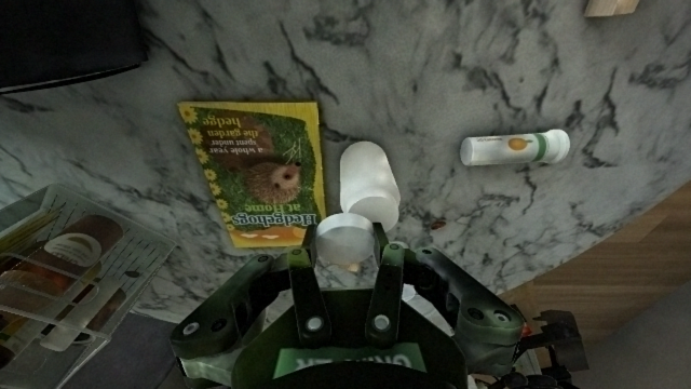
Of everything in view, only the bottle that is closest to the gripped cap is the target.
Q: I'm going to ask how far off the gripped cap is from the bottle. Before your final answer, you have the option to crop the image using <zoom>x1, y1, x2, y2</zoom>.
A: <zoom>260, 120, 450, 310</zoom>
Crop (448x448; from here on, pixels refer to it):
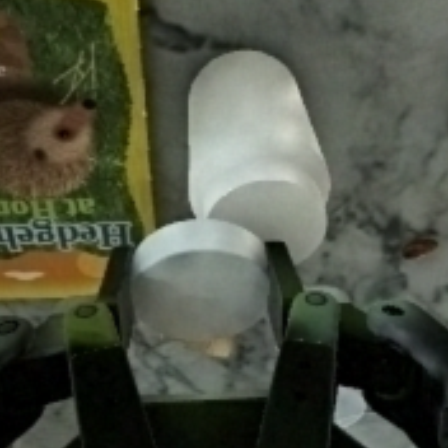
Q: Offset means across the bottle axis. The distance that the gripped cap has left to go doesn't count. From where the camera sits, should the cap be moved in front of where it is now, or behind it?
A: in front
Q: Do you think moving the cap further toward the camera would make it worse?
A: No
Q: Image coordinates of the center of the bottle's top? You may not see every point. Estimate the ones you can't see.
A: (265,229)
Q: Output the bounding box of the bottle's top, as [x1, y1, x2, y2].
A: [204, 179, 327, 272]
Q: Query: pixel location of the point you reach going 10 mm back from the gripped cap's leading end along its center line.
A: (201,292)
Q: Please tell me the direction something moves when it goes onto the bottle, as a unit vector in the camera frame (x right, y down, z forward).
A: [-0.02, -0.58, 0.82]
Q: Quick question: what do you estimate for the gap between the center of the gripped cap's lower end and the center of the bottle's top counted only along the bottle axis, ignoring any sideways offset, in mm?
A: 5.0 mm
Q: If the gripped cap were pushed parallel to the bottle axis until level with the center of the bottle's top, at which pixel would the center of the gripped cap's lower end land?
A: (200,258)
